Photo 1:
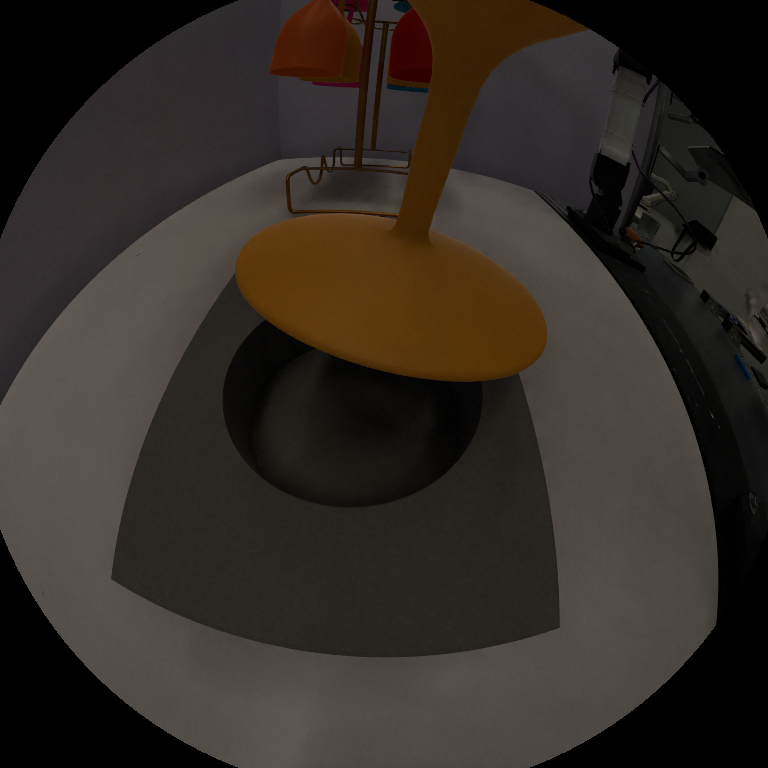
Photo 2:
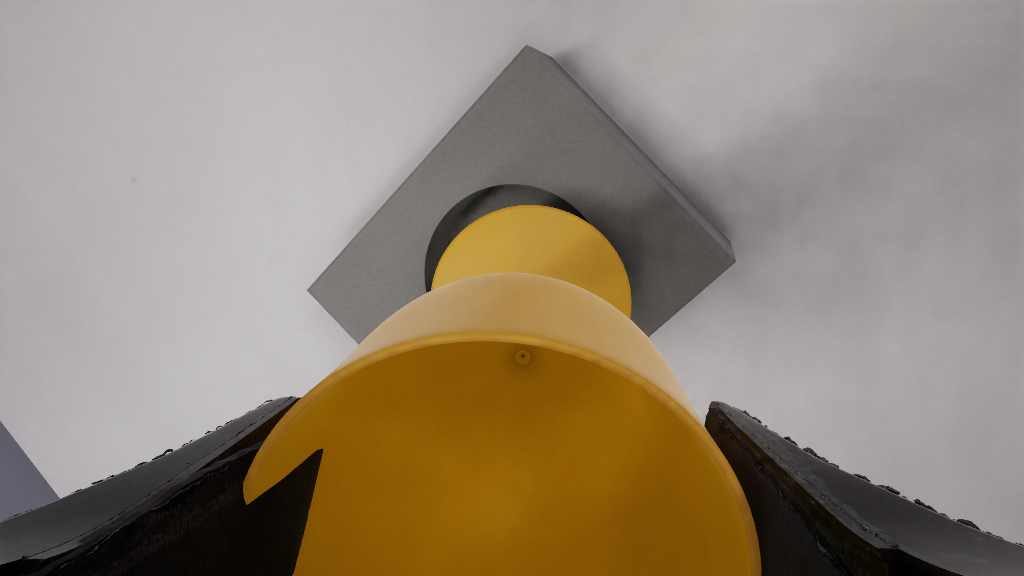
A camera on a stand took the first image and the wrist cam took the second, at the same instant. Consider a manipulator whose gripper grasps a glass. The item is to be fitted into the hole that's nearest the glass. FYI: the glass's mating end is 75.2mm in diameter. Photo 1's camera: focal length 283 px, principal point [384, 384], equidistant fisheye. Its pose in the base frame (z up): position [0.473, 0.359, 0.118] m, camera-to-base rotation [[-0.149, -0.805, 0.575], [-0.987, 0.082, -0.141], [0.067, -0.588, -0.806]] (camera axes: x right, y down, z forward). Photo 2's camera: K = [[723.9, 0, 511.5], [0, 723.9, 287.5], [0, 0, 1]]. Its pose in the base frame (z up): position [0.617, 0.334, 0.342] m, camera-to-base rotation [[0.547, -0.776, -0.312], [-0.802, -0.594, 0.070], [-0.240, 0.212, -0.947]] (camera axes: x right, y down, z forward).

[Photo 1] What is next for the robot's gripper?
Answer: Tilt the glass's tail end 8° left and 6° toward the camera, pivoting on its leading end. Shift the glass 11.7 mm left and 7.8 mm toward the camera. Then slide it straight in.

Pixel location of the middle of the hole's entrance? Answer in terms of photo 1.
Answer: [351, 369]

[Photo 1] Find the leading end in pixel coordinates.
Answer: [401, 265]

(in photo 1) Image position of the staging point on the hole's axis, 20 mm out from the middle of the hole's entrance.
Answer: [349, 318]

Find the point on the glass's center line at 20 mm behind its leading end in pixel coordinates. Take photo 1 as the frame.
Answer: [424, 186]

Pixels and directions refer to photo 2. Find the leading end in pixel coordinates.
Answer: [530, 304]

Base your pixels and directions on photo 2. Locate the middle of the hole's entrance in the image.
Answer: [514, 279]

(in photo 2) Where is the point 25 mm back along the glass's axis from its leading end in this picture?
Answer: [527, 323]

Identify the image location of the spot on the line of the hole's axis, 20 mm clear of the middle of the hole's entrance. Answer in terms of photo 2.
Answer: [501, 290]

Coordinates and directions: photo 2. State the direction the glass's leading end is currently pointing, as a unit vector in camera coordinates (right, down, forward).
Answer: [0.06, -0.24, 0.97]

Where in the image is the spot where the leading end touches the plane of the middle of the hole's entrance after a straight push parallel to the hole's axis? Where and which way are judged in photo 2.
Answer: [546, 287]

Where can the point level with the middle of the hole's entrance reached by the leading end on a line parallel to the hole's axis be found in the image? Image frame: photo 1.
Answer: [390, 352]

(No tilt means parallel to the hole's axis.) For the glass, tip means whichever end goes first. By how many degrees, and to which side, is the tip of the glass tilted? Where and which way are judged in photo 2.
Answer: 10° to the left
